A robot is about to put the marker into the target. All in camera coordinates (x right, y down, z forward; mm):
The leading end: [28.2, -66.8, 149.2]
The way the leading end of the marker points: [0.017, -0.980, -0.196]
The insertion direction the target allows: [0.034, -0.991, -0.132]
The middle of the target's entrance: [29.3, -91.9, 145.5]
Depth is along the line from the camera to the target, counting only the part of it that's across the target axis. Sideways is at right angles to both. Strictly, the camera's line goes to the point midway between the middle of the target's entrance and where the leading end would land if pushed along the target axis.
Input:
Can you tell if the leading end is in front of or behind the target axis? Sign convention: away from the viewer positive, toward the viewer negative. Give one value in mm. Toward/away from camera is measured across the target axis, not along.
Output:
0.3
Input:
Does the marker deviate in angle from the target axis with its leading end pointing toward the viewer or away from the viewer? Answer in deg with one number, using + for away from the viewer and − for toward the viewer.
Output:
-3.8
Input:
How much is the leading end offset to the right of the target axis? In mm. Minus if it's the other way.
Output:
-0.3
